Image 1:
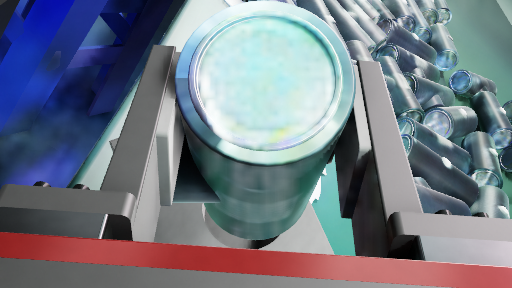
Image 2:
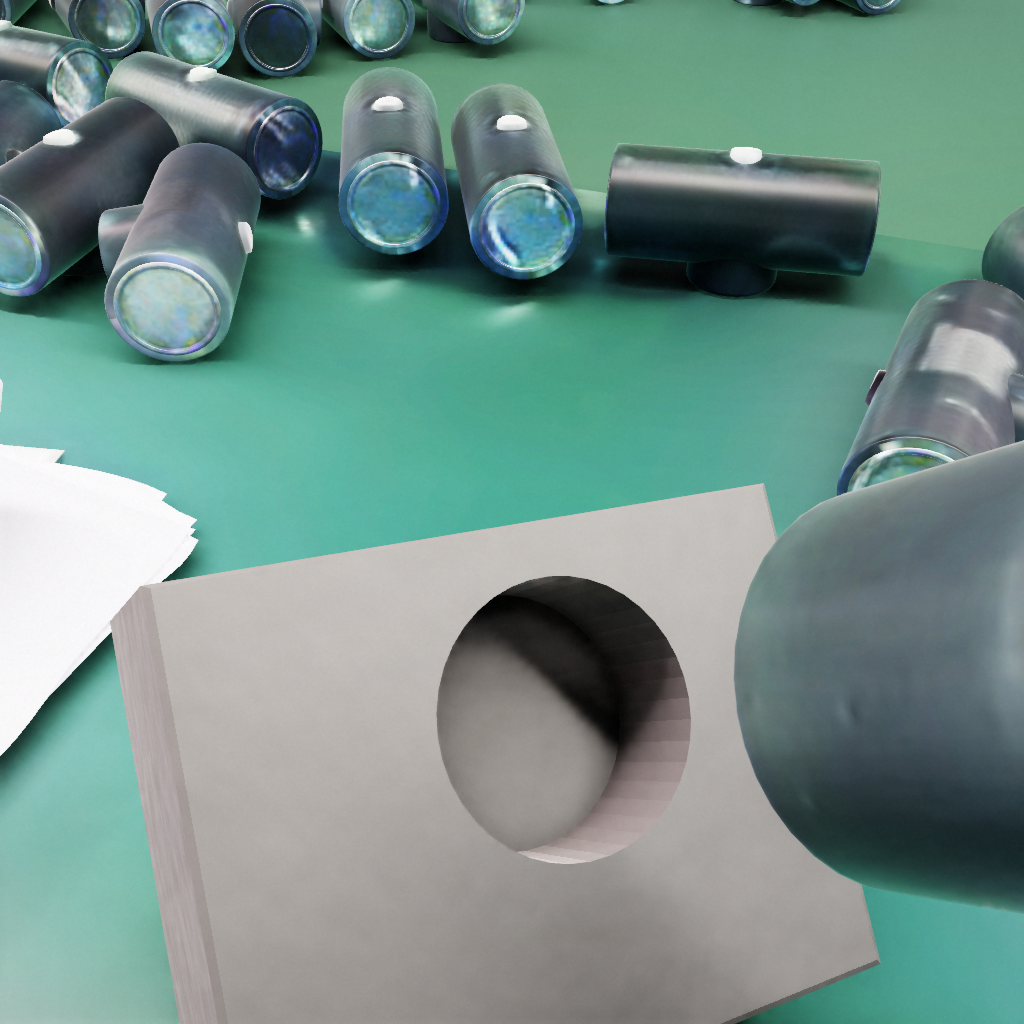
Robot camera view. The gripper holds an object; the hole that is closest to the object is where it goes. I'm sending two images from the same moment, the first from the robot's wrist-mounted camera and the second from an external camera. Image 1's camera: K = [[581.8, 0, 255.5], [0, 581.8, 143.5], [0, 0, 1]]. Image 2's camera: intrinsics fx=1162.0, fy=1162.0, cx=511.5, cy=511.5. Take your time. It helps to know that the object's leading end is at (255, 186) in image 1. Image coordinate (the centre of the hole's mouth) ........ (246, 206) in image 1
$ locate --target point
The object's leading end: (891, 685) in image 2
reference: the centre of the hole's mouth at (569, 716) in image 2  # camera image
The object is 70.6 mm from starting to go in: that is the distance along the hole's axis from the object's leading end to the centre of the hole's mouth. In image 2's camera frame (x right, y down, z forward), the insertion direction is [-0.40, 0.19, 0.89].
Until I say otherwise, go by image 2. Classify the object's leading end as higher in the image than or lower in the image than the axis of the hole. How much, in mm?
Higher, 1 mm

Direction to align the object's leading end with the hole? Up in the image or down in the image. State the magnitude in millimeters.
Down, 1 mm

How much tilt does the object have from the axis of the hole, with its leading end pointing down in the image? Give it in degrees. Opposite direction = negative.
-0.7

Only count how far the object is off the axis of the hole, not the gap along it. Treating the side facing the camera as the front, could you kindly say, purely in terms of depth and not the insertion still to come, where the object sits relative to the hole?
Behind it

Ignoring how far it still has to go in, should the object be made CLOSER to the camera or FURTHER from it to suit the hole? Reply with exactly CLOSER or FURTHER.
CLOSER

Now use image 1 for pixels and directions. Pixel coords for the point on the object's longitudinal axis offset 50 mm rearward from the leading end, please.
(258, 150)

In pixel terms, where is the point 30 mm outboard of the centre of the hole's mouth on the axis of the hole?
(247, 193)

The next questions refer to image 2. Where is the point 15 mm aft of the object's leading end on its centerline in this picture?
(988, 679)

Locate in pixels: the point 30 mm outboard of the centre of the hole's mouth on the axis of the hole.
(660, 708)

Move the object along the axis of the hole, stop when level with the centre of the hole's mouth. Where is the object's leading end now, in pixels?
(610, 709)

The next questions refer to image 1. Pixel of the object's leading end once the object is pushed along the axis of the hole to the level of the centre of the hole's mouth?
(250, 220)

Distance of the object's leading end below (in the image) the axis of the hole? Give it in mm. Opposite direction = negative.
8

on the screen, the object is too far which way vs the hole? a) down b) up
a
